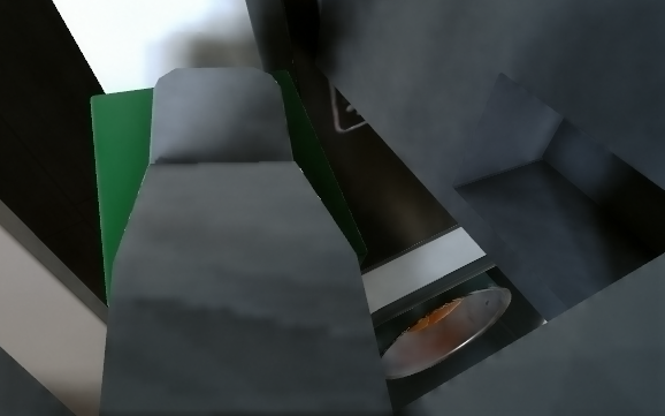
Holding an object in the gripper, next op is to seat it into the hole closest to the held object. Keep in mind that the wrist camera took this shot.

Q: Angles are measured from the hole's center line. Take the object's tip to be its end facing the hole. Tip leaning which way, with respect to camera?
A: Toward the camera.
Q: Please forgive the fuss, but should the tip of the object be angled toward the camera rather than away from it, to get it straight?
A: No
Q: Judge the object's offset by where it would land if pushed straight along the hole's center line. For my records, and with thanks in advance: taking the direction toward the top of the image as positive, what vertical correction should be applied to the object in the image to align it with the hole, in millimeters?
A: -16.7 mm
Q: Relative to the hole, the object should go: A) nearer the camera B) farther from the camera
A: A
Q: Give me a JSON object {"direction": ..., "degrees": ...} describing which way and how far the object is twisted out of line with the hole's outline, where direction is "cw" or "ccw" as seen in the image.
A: {"direction": "cw", "degrees": 9}
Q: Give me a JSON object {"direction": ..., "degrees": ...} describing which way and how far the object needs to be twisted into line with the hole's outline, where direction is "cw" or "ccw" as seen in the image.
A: {"direction": "ccw", "degrees": 9}
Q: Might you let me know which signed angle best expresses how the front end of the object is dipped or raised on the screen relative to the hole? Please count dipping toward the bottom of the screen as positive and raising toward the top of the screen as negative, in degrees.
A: +7°
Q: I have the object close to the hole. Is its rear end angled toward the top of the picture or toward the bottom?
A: Top
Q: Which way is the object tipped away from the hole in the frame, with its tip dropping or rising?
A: dropping
